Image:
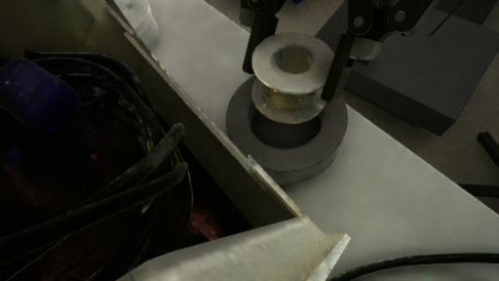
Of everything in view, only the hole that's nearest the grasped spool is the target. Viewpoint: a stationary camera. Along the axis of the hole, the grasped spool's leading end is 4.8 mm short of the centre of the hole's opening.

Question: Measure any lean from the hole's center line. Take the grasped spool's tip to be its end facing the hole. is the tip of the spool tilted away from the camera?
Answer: no

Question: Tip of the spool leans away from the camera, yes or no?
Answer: No

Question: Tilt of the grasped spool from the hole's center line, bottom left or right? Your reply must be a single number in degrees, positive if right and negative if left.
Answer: -7

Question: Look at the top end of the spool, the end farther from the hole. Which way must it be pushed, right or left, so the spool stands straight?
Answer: Left

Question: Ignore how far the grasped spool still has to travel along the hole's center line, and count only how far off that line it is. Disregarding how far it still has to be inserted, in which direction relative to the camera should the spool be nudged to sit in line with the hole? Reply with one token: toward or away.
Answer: toward

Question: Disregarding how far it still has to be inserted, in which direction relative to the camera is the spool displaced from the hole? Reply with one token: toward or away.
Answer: away

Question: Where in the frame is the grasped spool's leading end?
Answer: (288, 93)

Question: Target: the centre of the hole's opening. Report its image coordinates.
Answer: (285, 114)

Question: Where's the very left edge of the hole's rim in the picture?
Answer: (247, 115)

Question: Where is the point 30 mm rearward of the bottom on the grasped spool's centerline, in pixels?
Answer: (293, 61)

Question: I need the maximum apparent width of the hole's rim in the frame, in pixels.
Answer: 76 px

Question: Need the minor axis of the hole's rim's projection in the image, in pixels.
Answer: 65 px

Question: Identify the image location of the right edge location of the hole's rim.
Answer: (323, 113)

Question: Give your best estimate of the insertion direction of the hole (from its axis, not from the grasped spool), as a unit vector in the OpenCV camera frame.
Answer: [0.12, 0.43, 0.90]

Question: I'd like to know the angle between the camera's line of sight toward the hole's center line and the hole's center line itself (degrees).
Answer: 30°

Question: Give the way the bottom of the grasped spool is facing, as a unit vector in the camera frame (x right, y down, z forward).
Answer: [0.00, 0.53, 0.85]

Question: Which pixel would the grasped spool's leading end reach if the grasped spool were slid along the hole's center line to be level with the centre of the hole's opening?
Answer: (288, 97)
